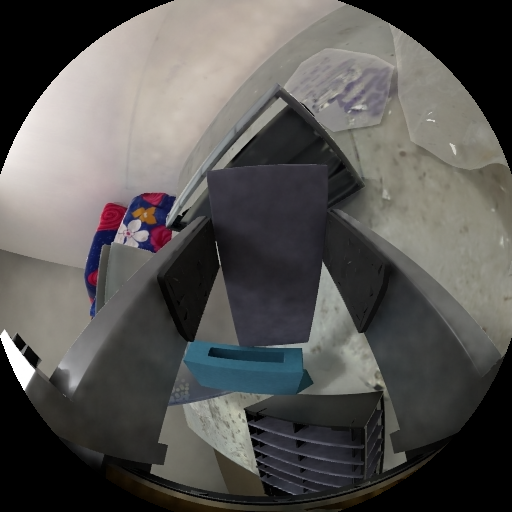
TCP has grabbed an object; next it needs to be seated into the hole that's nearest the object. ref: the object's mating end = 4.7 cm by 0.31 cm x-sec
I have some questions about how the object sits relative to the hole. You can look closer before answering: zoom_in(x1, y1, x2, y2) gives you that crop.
zoom_in(70, 130, 380, 440)
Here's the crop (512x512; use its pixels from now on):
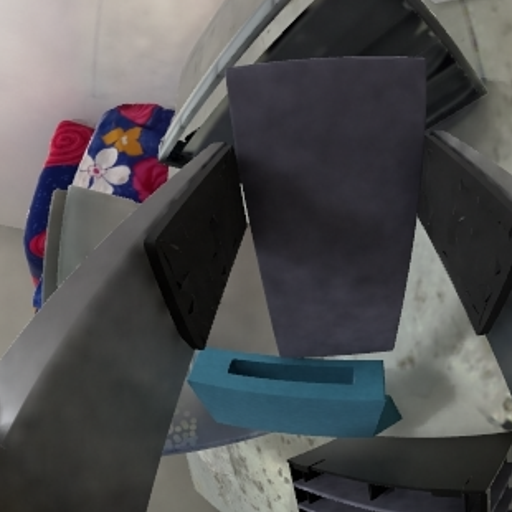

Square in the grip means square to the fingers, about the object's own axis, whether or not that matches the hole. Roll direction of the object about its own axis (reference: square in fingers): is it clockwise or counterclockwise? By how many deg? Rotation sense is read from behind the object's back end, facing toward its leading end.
1° counterclockwise

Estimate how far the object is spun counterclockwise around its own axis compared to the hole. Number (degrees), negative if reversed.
+6

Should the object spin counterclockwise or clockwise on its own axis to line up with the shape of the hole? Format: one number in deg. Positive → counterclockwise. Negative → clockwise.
-6

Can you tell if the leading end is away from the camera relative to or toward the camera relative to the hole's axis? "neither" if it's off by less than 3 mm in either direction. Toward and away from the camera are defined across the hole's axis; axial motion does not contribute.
Away

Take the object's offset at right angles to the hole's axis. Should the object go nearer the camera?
Yes

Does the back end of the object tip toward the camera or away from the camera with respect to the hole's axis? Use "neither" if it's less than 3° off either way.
neither

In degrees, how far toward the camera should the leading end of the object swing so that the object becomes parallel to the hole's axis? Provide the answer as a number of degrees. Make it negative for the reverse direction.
+1

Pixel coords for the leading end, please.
(337, 354)

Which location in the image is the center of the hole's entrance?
(290, 372)

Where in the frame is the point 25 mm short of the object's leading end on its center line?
(336, 315)

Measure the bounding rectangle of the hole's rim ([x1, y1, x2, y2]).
[226, 357, 355, 384]

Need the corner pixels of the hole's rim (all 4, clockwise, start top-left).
(232, 357), (355, 367), (355, 384), (226, 373)

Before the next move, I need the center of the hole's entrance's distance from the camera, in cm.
13.0 cm

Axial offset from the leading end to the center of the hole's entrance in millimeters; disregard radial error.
3 mm

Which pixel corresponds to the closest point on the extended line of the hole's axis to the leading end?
(289, 368)

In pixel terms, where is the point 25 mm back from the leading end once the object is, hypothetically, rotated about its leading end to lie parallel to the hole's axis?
(337, 315)

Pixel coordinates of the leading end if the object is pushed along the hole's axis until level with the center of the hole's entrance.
(336, 358)

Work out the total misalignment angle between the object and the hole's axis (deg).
1
